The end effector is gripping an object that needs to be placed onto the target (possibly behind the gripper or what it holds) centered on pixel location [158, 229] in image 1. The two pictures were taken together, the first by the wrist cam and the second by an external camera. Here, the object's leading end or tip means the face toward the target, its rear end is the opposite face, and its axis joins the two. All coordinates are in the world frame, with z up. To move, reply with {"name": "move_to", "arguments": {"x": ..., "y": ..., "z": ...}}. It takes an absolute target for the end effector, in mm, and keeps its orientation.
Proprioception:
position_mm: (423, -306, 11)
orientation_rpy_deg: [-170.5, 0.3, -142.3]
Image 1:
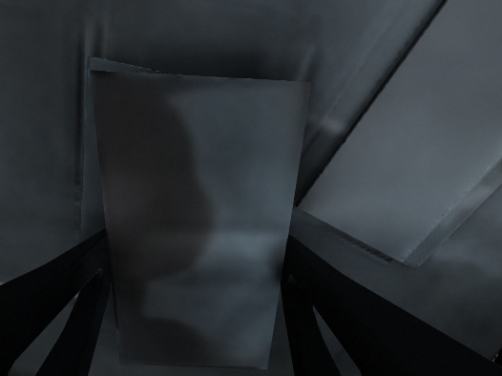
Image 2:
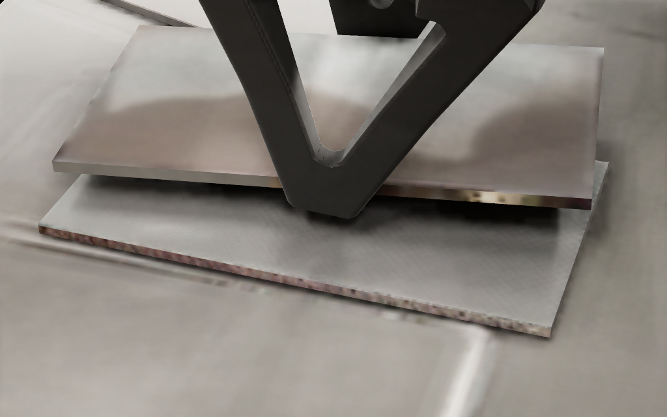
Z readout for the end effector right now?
11

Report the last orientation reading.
[-170.5, 0.3, -142.3]
